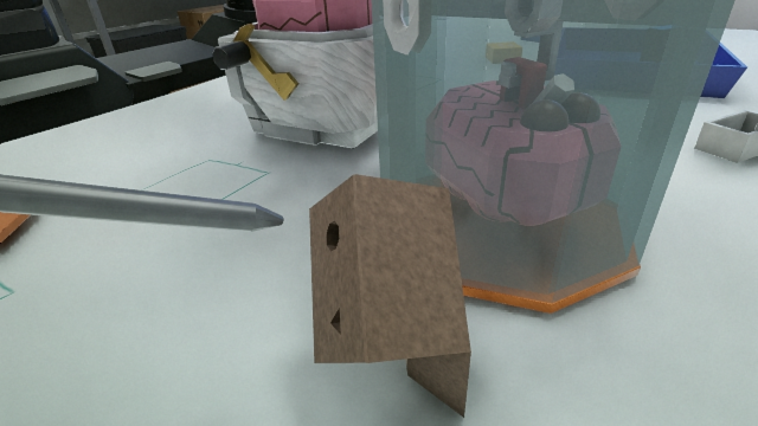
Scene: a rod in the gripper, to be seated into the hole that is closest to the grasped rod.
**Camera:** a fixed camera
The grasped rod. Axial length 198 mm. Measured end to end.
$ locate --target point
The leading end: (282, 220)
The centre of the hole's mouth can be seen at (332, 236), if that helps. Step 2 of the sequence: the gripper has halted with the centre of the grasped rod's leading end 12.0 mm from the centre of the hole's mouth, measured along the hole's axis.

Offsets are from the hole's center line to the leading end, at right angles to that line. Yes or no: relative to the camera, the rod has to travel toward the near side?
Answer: Yes
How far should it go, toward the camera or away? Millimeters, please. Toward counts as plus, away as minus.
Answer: +2 mm
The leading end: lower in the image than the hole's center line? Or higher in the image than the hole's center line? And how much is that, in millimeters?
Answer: 3 mm higher
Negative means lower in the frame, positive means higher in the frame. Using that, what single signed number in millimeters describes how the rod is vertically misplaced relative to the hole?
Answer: +3 mm
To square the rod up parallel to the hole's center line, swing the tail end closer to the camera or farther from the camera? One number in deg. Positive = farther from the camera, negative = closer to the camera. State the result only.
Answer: -0.8
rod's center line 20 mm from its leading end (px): (188, 211)
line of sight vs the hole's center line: 64.9°
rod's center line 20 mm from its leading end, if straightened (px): (188, 212)
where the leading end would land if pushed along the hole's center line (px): (330, 224)
